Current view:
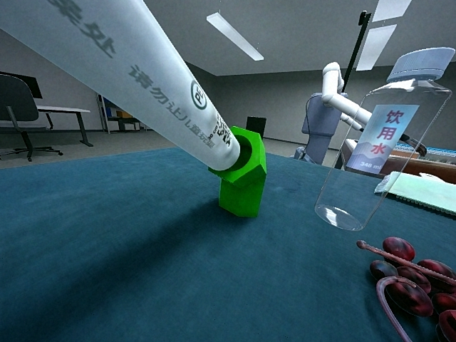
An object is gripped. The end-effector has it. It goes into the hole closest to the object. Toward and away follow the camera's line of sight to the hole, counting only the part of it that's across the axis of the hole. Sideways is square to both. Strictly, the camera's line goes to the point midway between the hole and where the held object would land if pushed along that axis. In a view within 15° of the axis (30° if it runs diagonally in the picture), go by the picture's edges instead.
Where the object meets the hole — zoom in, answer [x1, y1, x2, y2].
[50, 0, 310, 260]
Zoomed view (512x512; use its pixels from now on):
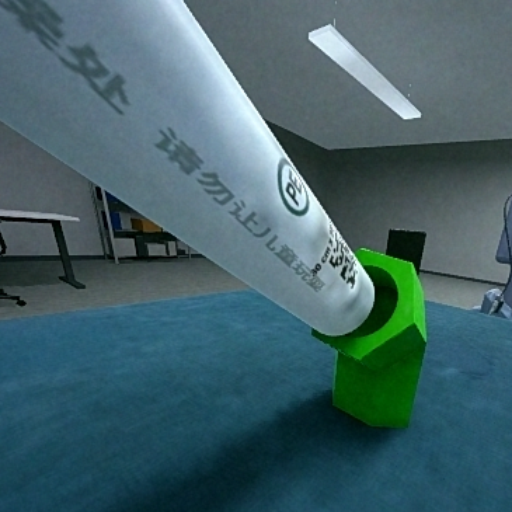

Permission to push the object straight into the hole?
Not yet. Move the object 8 mm right and 7 mm to the near side. Then push it straight in.

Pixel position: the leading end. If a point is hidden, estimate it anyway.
(340, 301)

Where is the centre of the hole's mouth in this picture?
(359, 300)

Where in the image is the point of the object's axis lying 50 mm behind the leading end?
(282, 244)

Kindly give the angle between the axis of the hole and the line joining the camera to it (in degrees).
33.2°

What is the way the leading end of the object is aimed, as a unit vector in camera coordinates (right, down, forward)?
[0.39, 0.31, 0.86]

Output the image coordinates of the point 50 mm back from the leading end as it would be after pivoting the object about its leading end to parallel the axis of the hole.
(282, 246)

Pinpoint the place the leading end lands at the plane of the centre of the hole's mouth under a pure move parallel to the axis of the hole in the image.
(340, 302)
